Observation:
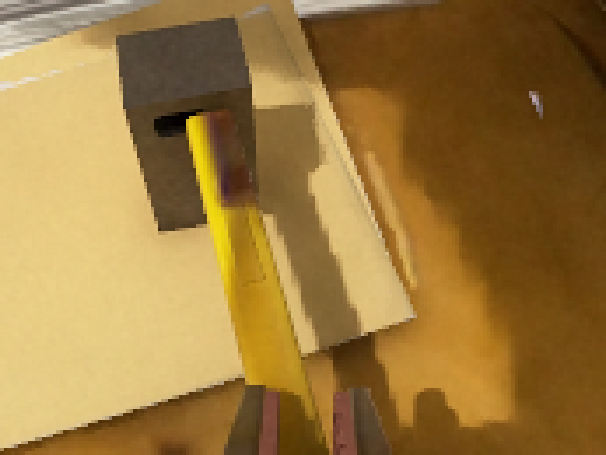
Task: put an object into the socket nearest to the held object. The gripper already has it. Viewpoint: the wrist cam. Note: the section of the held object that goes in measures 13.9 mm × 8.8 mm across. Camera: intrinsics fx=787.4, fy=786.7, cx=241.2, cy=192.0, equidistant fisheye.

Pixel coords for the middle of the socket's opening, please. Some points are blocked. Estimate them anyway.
(180, 123)
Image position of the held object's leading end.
(208, 118)
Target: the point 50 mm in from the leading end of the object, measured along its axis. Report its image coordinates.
(245, 259)
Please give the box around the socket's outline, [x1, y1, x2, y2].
[151, 107, 208, 138]
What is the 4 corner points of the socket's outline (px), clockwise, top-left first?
(151, 117), (205, 107), (208, 129), (156, 138)
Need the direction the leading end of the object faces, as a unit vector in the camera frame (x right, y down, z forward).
[-0.21, -0.77, 0.61]
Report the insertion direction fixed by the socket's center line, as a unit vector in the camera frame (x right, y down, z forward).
[-0.17, -0.84, 0.52]
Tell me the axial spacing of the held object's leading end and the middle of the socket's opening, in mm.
1.2 mm
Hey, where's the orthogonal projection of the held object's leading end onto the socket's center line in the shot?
(181, 126)
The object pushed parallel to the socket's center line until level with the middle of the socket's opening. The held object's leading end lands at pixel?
(207, 115)
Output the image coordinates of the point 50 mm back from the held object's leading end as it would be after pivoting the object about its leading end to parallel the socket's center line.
(238, 271)
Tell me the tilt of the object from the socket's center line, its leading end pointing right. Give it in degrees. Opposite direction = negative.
-3
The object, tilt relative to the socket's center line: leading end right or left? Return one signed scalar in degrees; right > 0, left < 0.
-3
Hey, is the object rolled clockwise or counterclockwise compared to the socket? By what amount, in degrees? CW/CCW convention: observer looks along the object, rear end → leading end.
Unclear from this view: somewhere between 25 degrees clockwise and 5 degrees counterclockwise. A closer look or another angle would help.
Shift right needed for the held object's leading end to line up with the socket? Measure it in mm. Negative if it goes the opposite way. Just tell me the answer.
-8.2
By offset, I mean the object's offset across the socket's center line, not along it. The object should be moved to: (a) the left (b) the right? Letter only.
a
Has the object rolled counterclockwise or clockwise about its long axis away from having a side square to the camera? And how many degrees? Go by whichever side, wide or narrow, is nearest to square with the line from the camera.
Unclear from this view: probably between 27 degrees clockwise and 2 degrees counterclockwise. A closer look or another angle would help.
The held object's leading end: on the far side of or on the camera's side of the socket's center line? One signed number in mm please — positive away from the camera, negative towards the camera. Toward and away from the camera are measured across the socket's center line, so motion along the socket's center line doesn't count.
-1.7
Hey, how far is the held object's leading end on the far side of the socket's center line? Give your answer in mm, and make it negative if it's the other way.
-1.7
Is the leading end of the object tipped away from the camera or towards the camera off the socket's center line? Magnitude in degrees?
away, 6 degrees
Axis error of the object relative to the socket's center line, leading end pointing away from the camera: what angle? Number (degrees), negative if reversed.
6
